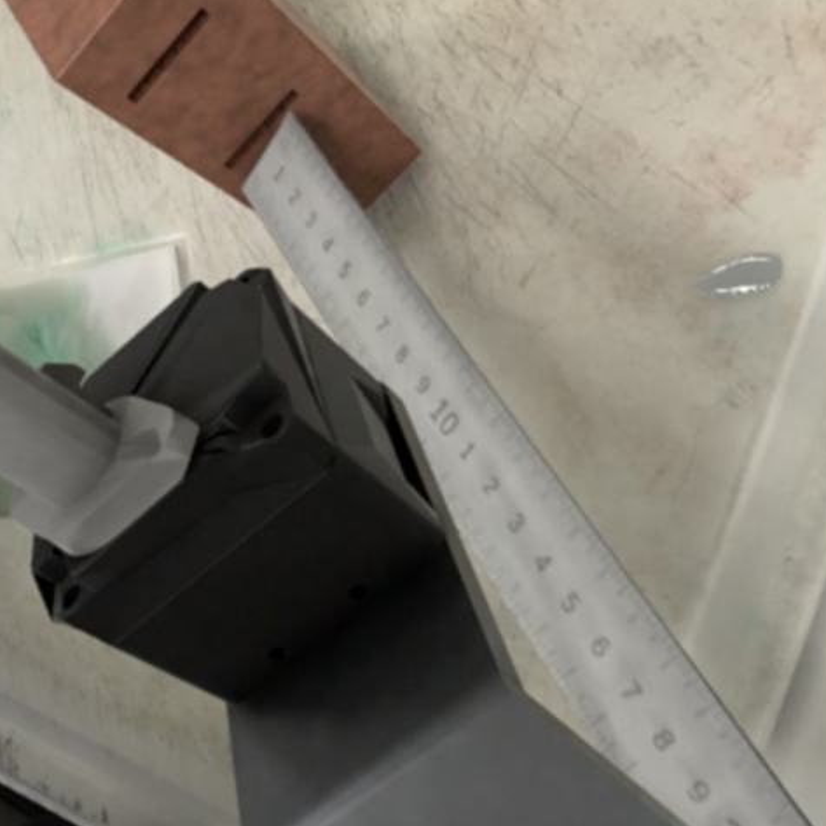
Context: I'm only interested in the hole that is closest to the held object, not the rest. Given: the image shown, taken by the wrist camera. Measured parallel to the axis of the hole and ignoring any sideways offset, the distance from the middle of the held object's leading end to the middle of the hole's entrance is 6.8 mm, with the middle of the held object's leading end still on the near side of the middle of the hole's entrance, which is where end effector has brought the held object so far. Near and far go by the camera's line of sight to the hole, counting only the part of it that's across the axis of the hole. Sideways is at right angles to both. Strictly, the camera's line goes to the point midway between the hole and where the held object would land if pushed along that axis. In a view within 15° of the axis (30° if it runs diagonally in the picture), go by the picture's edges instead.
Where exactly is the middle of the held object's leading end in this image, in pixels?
(266, 151)
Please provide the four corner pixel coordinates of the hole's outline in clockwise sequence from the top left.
(292, 88), (299, 94), (231, 170), (223, 164)
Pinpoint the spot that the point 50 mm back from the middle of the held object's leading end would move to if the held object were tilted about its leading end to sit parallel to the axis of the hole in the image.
(357, 276)
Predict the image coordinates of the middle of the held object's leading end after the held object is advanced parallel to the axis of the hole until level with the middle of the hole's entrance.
(254, 135)
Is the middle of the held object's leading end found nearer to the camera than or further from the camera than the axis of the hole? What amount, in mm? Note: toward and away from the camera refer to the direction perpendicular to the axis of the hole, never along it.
further, 0.2 mm
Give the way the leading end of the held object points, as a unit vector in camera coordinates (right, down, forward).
[-0.47, -0.75, 0.47]
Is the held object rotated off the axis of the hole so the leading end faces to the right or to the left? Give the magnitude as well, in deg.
right, 1°
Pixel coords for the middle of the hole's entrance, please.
(261, 130)
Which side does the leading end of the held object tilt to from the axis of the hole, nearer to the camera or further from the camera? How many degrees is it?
further, 5°
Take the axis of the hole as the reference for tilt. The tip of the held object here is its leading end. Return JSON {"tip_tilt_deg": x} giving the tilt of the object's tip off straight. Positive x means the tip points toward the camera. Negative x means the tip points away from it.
{"tip_tilt_deg": -5}
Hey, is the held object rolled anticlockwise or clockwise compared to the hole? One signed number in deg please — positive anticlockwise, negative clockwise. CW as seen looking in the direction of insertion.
12
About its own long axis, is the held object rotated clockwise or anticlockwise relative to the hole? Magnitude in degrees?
anticlockwise, 12°
